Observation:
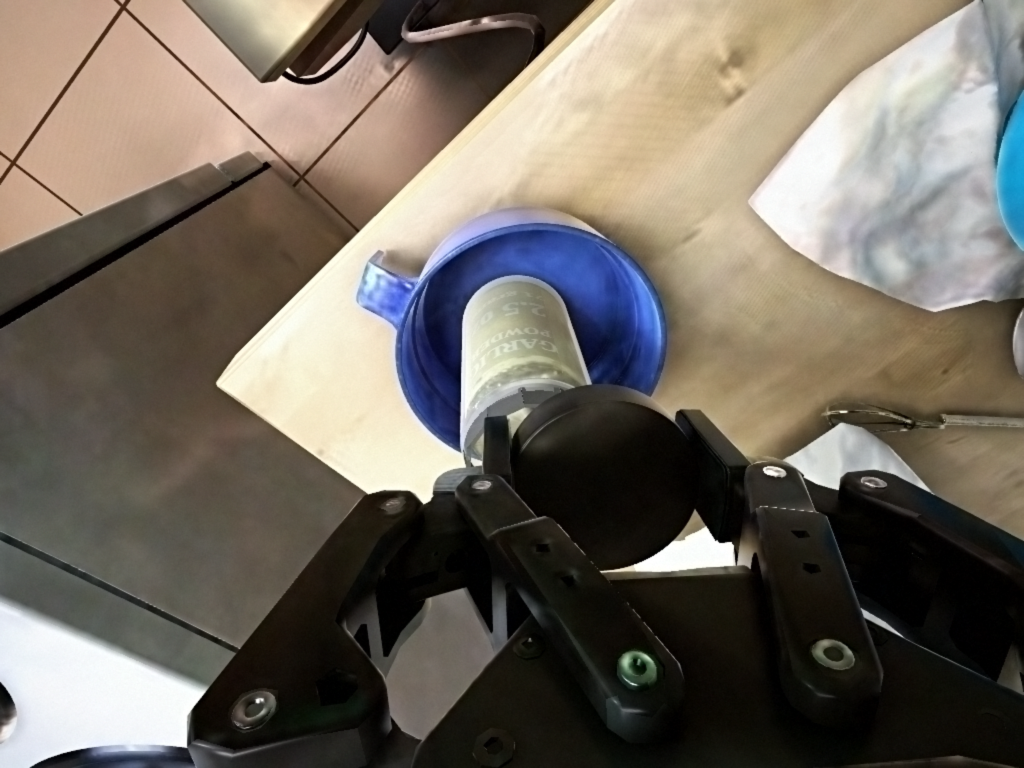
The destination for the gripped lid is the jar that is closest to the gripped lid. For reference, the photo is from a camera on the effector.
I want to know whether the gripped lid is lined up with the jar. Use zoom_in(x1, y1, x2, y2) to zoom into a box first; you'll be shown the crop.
zoom_in(380, 210, 770, 600)
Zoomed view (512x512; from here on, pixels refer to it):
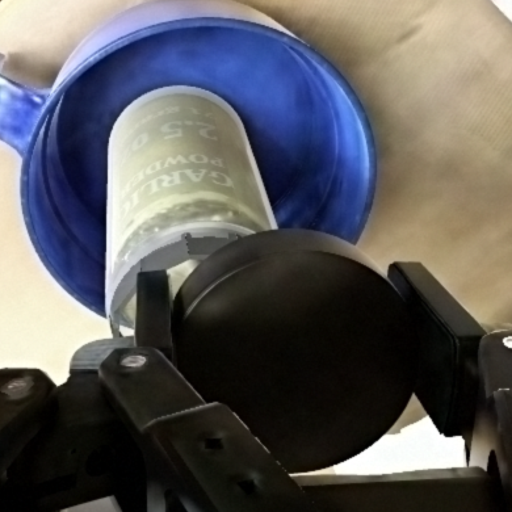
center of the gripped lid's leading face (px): (283, 338)
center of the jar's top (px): (207, 333)
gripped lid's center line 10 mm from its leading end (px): (293, 361)
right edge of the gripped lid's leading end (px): (400, 308)
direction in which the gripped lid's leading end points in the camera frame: [-0.06, -0.33, 0.94]
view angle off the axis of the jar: 39°
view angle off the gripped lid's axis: 30°
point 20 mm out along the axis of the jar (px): (217, 391)
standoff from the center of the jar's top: 14.5 mm
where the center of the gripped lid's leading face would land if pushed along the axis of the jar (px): (270, 299)
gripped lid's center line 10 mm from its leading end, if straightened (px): (293, 368)

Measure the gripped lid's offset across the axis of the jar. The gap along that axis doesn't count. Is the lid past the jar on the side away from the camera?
No

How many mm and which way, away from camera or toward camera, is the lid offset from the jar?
5.5 mm toward the camera.

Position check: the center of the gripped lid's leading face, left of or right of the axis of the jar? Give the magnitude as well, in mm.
16.6 mm right

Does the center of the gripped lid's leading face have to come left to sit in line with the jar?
yes

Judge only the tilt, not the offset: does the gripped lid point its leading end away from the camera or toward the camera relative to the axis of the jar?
away
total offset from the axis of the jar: 17.5 mm
